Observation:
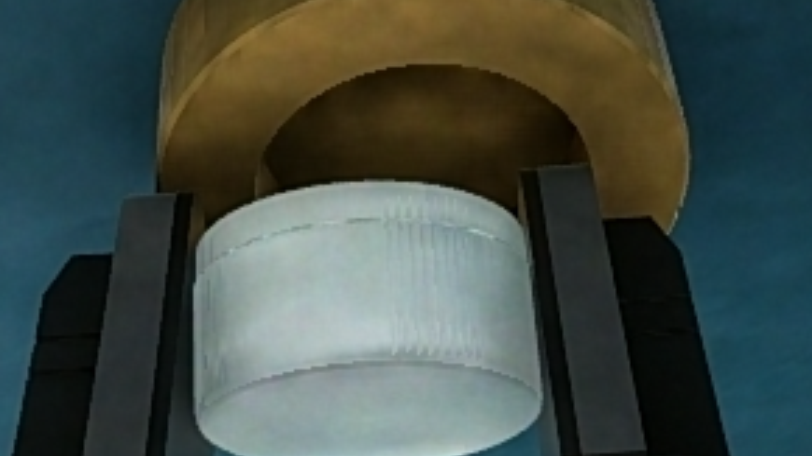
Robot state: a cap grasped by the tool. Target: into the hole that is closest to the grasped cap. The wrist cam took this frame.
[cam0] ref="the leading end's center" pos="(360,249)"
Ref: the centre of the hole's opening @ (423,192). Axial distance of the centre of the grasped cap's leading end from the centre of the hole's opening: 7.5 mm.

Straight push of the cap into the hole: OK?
Not yet. Swing the cap's tail end 21 deg to the near side, pivoting on its leading end. Shift the cap 6.4 mm right and 0.5 mm to the far side. Then push it straight in.
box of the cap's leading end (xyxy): [195, 179, 523, 308]
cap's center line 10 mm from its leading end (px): (366,351)
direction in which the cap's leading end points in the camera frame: [-0.05, -0.87, 0.48]
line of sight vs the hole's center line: 45 deg
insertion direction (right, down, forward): [-0.04, -0.64, 0.76]
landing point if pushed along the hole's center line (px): (357,192)
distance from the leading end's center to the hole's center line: 6.4 mm
